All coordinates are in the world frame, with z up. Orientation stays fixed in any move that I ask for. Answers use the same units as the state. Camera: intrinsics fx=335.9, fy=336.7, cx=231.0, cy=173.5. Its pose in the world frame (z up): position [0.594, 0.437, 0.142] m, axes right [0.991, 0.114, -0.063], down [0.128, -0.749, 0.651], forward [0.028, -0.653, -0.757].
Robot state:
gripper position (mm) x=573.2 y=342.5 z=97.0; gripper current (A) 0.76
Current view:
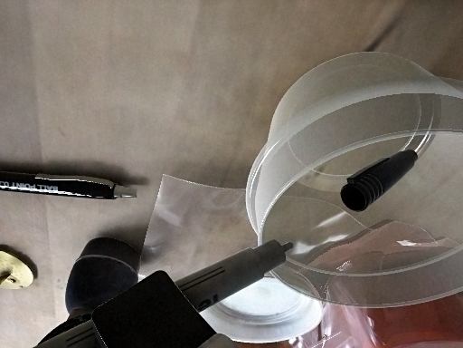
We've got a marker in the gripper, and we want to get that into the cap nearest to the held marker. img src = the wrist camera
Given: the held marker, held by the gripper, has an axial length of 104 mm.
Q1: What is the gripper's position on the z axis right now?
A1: 97.0 mm
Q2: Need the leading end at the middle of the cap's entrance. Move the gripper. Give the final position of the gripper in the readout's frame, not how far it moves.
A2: x=599.2 y=345.7 z=72.5
